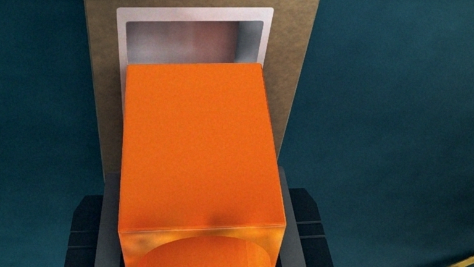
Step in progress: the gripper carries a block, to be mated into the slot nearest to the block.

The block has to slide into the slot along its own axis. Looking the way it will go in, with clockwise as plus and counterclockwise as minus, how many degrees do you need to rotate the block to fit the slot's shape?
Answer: +3°

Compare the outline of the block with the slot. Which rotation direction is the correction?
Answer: Clockwise

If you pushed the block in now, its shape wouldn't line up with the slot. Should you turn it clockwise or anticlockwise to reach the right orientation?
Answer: Turn it clockwise.

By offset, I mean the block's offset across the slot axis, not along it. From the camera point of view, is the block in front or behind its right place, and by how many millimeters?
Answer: Behind, 5.4 mm

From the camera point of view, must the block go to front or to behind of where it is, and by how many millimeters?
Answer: To front, 5.4 mm

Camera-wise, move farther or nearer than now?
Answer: Nearer

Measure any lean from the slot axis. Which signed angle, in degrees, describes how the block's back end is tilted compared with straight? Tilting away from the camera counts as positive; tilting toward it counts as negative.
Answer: +2°

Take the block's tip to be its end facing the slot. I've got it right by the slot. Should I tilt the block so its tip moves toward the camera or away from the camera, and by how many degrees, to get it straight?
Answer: Tip away from the camera, 2°

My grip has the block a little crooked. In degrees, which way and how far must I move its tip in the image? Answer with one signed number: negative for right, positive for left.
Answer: 4°

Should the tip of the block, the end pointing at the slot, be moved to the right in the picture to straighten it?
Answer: No

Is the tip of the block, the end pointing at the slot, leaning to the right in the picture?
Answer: Yes
